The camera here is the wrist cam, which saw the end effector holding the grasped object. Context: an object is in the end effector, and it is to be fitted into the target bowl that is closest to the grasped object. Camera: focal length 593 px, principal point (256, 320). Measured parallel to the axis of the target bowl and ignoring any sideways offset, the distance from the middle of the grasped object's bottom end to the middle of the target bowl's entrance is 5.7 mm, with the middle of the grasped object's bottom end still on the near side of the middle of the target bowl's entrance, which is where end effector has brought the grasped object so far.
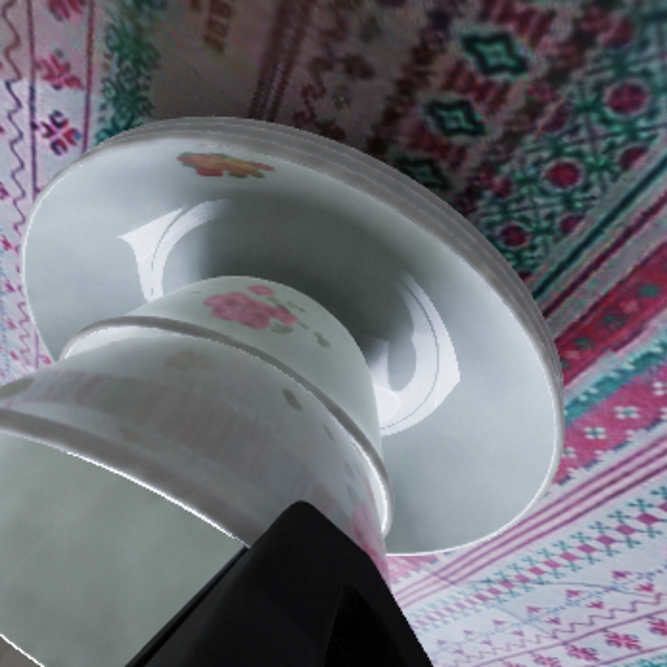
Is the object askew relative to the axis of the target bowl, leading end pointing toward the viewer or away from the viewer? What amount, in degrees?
away, 5°

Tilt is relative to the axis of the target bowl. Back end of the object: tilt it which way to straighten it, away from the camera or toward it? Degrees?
Away from the camera, 5°

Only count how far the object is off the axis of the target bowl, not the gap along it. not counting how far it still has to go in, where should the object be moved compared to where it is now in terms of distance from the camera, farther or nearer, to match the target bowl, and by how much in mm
farther, 34 mm

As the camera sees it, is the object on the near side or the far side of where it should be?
the near side

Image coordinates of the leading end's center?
(236, 422)

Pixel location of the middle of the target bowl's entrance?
(211, 458)

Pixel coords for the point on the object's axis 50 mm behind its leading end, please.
(131, 610)

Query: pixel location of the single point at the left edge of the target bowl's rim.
(64, 374)

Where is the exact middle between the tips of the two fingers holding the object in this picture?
(312, 545)

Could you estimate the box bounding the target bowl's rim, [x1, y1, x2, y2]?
[65, 329, 379, 557]

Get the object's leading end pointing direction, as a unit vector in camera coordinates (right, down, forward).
[0.37, -0.58, 0.72]

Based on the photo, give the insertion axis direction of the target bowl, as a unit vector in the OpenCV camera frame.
[0.39, -0.64, 0.66]

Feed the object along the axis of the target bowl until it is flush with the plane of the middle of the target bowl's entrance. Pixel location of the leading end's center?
(245, 405)

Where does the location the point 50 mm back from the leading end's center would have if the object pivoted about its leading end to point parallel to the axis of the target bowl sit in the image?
(128, 617)
